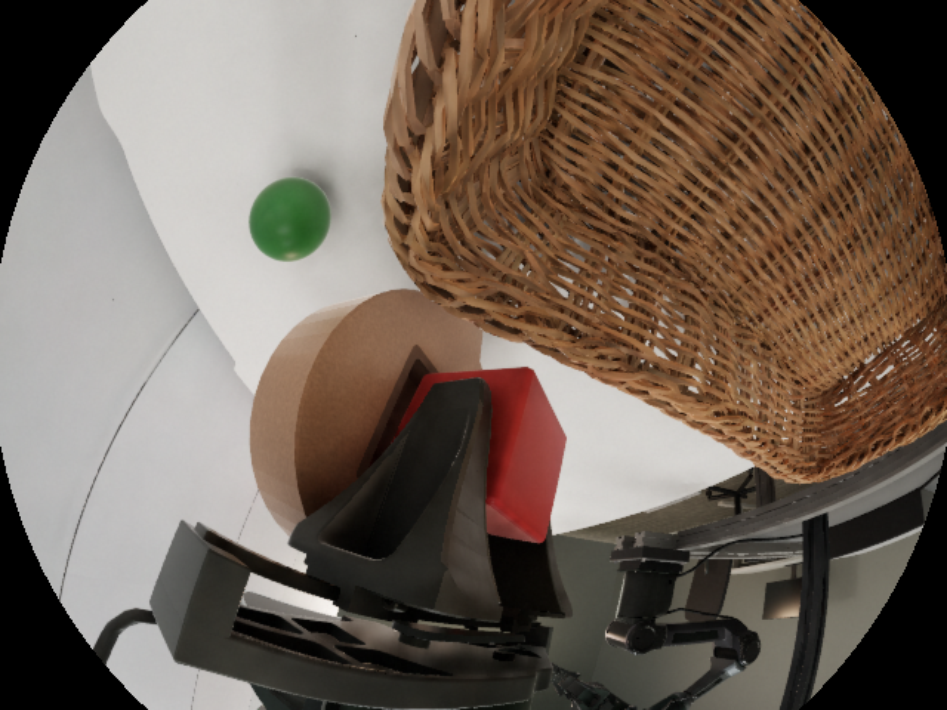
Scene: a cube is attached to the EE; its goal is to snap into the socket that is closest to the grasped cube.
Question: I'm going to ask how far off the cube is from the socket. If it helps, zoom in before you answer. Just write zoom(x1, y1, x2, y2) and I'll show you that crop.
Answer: zoom(260, 240, 610, 590)
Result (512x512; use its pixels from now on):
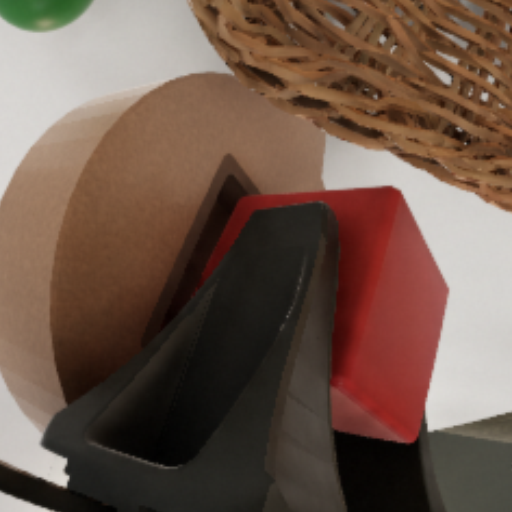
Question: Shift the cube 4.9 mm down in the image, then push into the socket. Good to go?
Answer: Not yet. That move goes the wrong way. Swing the cube's rear end 5 degrees farther from the camera, pivoting on its leading end. Twist it 4 degrees counterclockwise, as seen from its rear end. Move the cube 4.9 mm up in the image. Then push it straight in.
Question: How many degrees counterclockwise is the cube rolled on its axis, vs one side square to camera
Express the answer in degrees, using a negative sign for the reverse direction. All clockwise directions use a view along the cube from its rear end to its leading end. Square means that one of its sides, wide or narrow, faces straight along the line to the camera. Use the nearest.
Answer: -25
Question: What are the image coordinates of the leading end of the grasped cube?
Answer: [252, 311]
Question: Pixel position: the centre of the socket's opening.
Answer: [243, 293]
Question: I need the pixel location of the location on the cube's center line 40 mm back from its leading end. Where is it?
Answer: [377, 321]
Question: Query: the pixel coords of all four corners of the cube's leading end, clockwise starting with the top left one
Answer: [238, 193], [314, 283], [267, 414], [163, 347]
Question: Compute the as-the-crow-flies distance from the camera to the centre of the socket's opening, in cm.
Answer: 14.7 cm
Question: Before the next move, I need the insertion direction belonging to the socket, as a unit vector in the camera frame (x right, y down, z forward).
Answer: [-0.88, 0.05, 0.47]
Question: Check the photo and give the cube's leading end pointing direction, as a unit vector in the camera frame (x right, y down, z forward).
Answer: [-0.84, 0.09, 0.53]
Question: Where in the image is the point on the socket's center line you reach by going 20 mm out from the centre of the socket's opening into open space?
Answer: [302, 299]
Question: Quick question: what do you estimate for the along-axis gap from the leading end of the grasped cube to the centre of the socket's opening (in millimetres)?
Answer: 3.9 mm
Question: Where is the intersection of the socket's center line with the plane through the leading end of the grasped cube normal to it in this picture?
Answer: [254, 294]
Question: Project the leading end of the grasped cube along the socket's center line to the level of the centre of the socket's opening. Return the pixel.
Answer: [241, 309]
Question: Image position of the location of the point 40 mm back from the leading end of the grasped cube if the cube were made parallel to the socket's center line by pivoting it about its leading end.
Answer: [381, 324]
